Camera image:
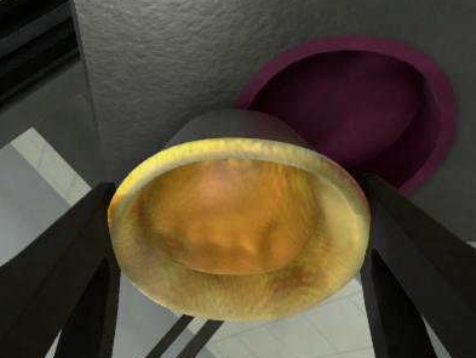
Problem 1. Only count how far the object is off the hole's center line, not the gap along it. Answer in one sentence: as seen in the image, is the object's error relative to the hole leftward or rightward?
Its error is leftward.
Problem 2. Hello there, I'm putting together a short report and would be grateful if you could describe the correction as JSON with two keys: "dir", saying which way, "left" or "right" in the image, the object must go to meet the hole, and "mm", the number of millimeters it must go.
{"dir": "right", "mm": 23.5}
